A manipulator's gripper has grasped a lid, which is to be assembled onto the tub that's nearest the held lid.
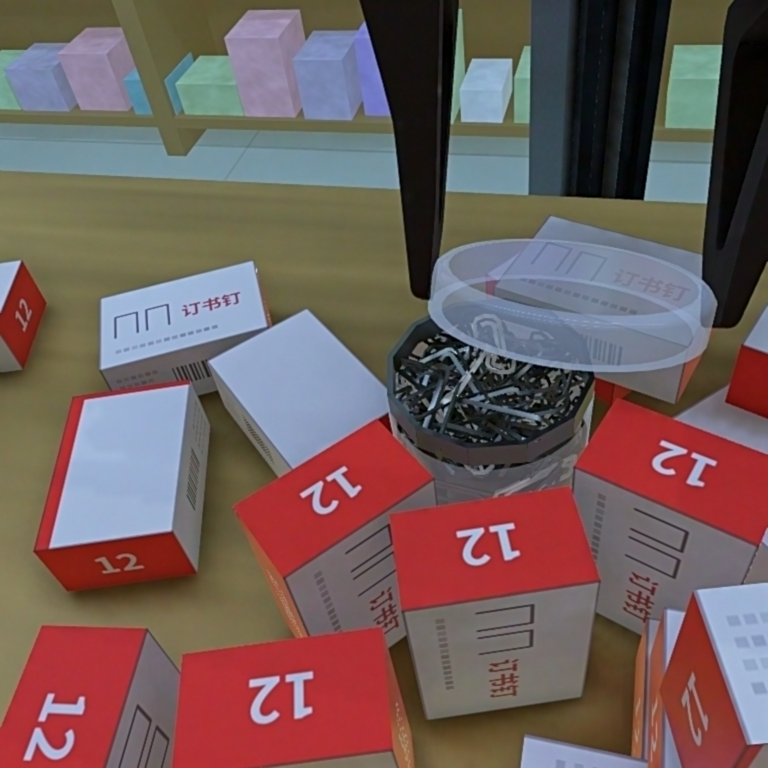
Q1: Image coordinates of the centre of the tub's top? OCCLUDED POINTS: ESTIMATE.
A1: [487, 366]
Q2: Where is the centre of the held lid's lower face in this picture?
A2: [564, 315]
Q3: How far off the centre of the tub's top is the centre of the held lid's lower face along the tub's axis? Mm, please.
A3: 24 mm
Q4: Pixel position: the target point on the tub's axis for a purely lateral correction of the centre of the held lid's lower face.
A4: [484, 288]
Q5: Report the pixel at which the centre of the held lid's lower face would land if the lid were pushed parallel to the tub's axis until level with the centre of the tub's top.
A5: [559, 395]
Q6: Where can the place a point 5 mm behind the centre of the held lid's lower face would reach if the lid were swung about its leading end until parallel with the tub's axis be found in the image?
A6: [565, 297]
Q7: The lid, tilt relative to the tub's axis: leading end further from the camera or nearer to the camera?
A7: nearer
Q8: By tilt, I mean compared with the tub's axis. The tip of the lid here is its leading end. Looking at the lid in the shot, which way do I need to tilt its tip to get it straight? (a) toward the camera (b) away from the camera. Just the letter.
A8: b
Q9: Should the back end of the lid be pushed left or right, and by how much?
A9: Left, 7°
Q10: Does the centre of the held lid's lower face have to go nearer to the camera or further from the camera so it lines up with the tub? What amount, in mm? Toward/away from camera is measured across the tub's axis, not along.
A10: 9 mm further
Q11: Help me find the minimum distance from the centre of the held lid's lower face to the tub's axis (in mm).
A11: 19
